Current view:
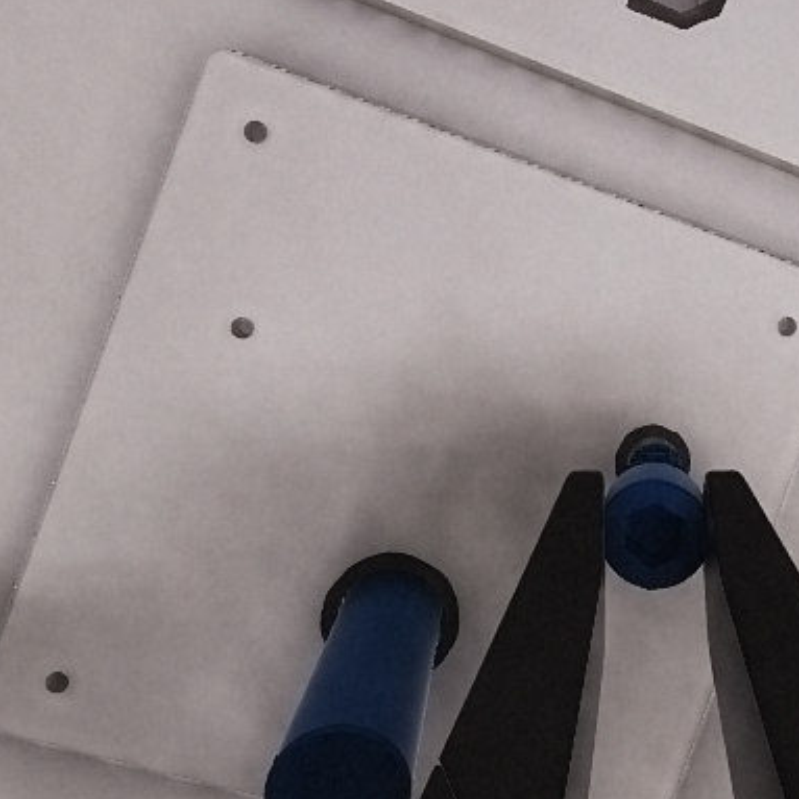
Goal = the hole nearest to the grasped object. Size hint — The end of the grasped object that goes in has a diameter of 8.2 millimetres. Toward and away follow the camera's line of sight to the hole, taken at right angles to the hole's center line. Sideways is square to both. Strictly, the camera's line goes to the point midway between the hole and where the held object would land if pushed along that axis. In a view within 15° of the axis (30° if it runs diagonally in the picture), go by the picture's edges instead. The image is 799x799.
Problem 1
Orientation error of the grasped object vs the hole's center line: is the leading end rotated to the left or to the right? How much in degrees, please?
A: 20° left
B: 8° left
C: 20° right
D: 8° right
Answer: D

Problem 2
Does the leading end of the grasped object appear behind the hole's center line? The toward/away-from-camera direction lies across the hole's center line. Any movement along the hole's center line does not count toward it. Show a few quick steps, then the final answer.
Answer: Leading end at (655, 470), hole at (653, 462)
Gap along the axis ≈ 12.9 mm
Pushed straight in, it lands at (641, 446)
Its miss has a component of 20.1 px toward the viewer
Scale that way ≈ 5.81 px/mm
Offset = 20.1 / 5.81 = 3.5 mm
Answer: no

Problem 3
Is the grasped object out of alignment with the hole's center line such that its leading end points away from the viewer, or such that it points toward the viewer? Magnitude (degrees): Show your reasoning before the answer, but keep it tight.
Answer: Leading end at (655, 470)
20 mm back along its center line: (654, 513)
If it were straight, that would be at (685, 518)
The difference has a component of 20.1 px toward the viewer
At about 7.66 px/mm, that's 20.1 / 7.66 = 2.6 mm
Its rear end leans asin(2.6 / 20) = 7° that way, so its leading end points away from the viewer
Answer: 7° away

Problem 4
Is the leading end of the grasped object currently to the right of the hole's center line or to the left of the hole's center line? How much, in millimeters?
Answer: 0.2 mm left

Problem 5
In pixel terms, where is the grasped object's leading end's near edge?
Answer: (641, 445)

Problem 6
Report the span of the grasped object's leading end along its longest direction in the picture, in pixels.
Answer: 56

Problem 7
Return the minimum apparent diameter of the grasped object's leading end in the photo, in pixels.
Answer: 54

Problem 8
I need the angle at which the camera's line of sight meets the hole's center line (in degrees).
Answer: 20

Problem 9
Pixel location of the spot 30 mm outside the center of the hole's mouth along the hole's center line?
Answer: (695, 531)

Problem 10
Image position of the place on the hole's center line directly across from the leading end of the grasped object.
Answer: (668, 488)
